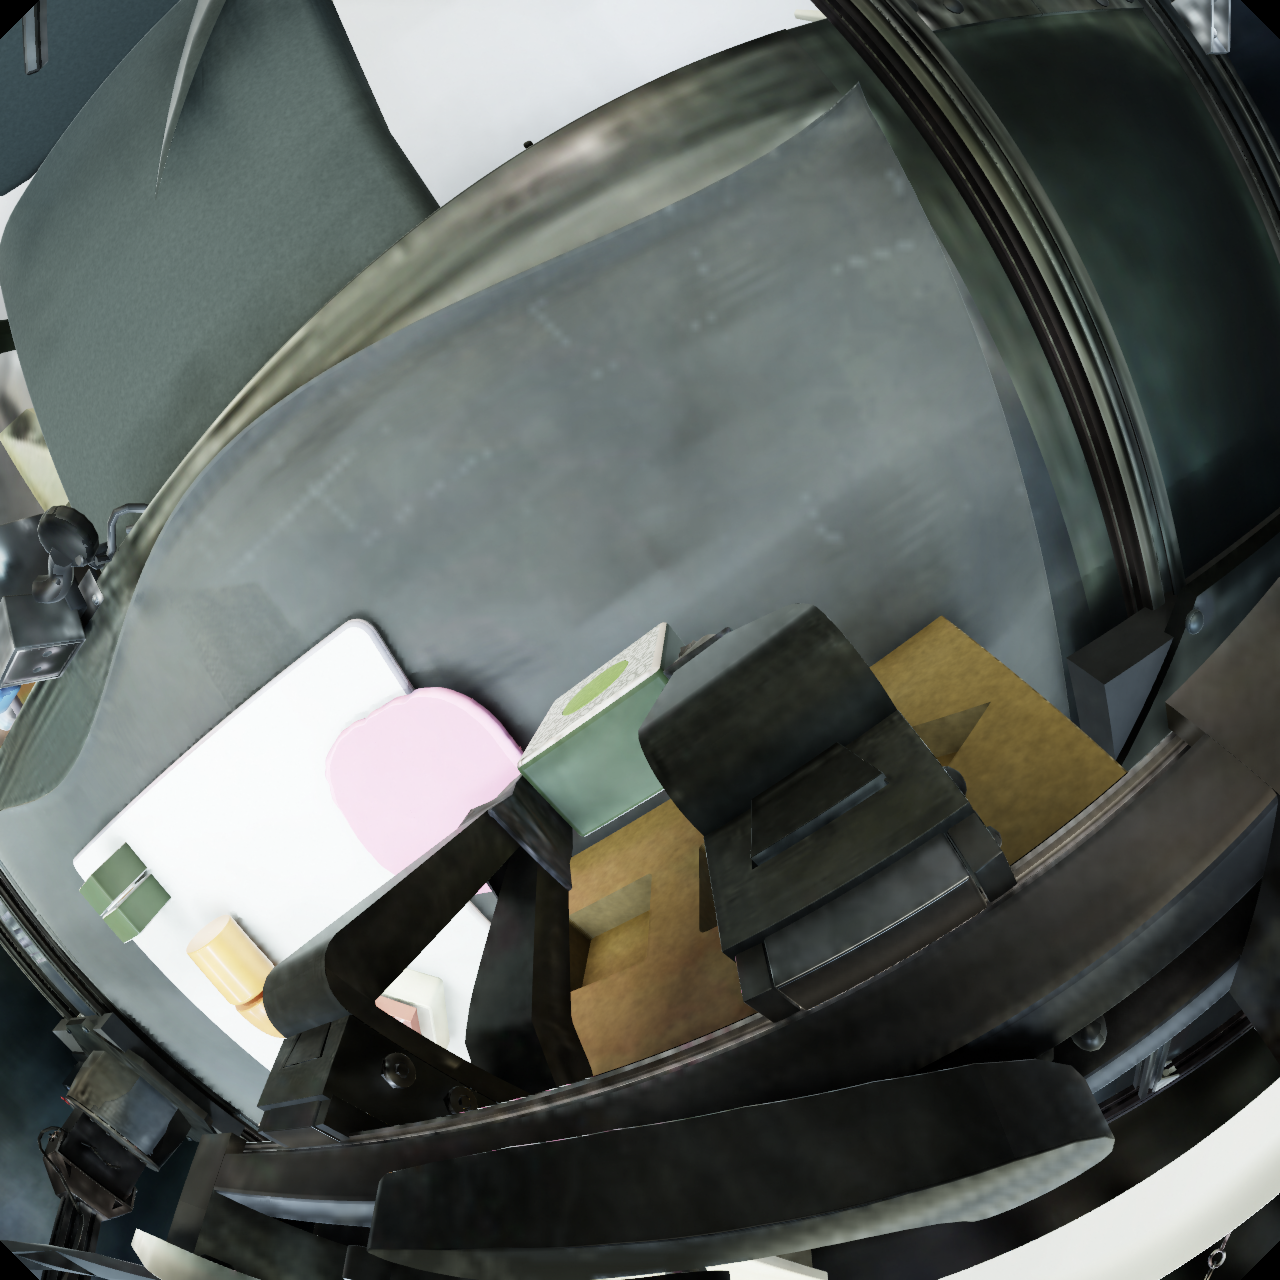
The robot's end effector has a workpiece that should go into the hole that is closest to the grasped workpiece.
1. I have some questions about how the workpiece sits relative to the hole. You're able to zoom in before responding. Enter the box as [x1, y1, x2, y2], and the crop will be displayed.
[470, 660, 940, 1130]
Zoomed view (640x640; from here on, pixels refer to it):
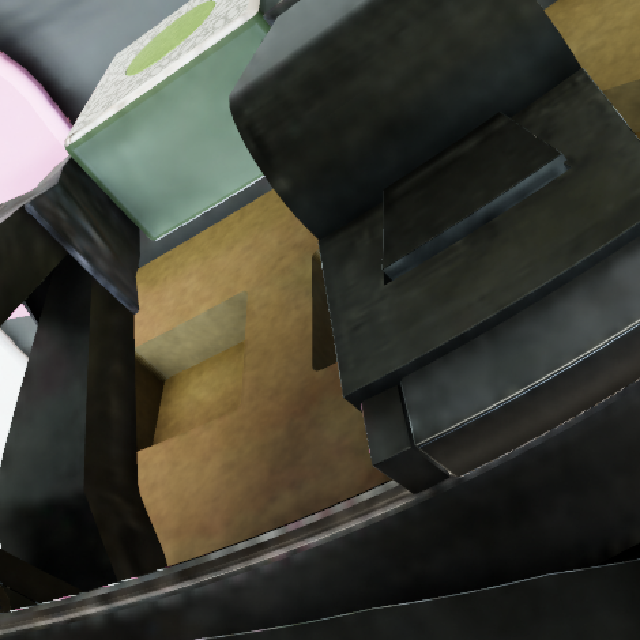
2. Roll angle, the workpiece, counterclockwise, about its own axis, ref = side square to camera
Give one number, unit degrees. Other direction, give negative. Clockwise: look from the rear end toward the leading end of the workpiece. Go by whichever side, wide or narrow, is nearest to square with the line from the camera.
-21
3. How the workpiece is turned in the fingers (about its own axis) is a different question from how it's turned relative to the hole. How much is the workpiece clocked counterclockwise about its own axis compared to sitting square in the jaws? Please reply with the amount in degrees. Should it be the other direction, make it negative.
-1
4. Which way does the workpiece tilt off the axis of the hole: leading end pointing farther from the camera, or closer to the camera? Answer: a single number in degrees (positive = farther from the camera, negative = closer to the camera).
1
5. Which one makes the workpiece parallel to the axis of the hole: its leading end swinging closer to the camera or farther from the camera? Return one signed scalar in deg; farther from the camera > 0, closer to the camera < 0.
-1
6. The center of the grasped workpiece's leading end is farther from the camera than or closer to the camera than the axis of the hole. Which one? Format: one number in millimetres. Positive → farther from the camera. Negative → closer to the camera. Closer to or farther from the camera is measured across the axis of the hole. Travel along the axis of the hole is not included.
-8.5
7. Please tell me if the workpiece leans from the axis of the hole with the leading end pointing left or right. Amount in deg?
0 degrees
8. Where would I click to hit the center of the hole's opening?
(389, 266)
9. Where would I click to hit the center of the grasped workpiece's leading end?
(249, 129)
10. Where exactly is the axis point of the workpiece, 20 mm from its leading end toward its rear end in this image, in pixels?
(174, 43)
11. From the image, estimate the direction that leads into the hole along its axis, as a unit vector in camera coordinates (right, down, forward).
[0.62, 0.75, 0.22]
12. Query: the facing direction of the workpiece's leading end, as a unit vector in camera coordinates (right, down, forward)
[0.61, 0.75, 0.23]
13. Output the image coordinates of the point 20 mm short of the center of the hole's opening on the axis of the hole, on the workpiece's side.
(332, 203)
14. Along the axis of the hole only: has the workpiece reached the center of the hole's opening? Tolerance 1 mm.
No
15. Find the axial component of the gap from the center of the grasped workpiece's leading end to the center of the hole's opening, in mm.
46.1 mm
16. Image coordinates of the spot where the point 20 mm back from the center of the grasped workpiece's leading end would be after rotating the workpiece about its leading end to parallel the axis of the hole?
(174, 43)
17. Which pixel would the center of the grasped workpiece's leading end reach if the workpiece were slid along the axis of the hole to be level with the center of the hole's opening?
(397, 291)
